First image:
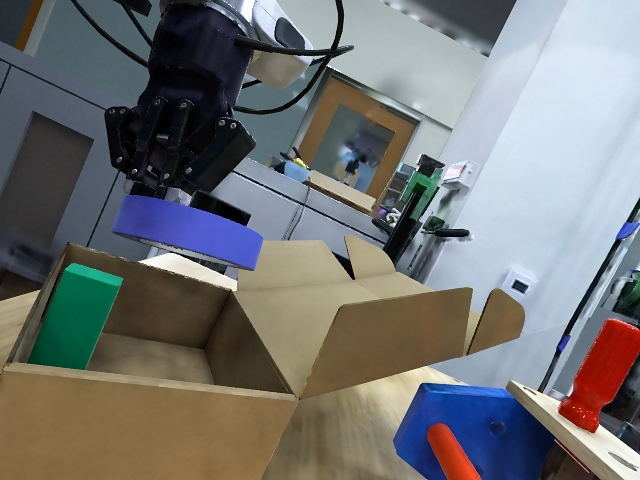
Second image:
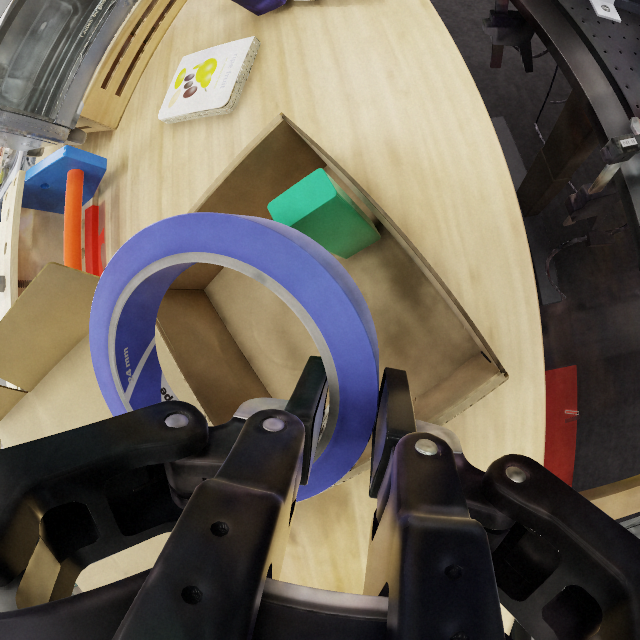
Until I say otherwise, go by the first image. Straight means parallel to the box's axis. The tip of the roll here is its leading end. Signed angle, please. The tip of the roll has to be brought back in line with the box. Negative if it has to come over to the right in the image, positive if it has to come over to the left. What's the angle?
5°
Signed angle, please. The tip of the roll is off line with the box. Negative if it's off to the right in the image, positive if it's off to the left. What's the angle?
-5°
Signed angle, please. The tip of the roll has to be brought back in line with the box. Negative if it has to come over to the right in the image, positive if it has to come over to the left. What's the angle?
5°
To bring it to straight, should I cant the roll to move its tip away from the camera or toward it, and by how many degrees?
Tip away from the camera, 17°
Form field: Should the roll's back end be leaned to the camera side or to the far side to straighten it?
The back end should be leaned 17° to the camera side.
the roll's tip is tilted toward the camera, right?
yes
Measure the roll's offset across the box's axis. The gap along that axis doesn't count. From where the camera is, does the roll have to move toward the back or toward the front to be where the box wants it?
front
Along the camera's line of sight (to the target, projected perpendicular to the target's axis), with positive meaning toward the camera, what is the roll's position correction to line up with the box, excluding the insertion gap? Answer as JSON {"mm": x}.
{"mm": 15.1}
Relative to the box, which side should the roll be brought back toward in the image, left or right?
Right
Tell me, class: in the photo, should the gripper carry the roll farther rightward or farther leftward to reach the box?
It should carry it farther rightward.
